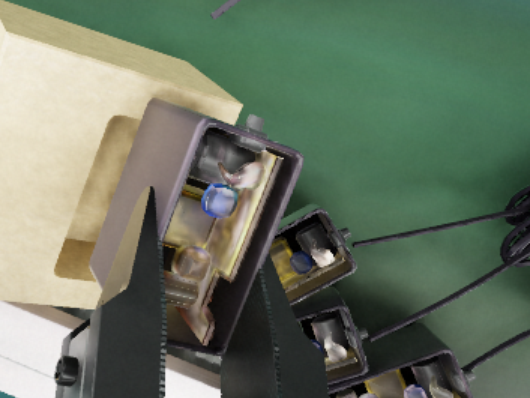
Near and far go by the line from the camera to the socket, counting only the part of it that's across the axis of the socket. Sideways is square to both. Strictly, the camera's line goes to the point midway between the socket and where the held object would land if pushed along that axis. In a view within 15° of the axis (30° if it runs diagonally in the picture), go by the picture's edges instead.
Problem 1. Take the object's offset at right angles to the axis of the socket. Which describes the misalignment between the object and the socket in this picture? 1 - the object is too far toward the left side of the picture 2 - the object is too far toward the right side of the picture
2

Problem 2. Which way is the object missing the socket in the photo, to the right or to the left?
It's missing it to the right.

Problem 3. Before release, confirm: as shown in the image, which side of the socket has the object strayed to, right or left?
Right

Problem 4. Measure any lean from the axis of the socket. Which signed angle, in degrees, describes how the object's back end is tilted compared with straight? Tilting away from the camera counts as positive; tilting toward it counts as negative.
-13°

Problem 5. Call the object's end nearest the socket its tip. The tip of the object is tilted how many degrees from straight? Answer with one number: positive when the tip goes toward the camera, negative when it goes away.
-13°

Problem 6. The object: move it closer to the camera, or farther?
Farther

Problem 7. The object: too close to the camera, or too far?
Too close

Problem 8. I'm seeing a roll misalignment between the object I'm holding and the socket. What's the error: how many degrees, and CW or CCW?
3° CW

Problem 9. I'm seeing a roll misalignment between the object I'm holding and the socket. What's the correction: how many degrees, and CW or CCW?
3° CCW

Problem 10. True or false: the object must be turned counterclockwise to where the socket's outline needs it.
True
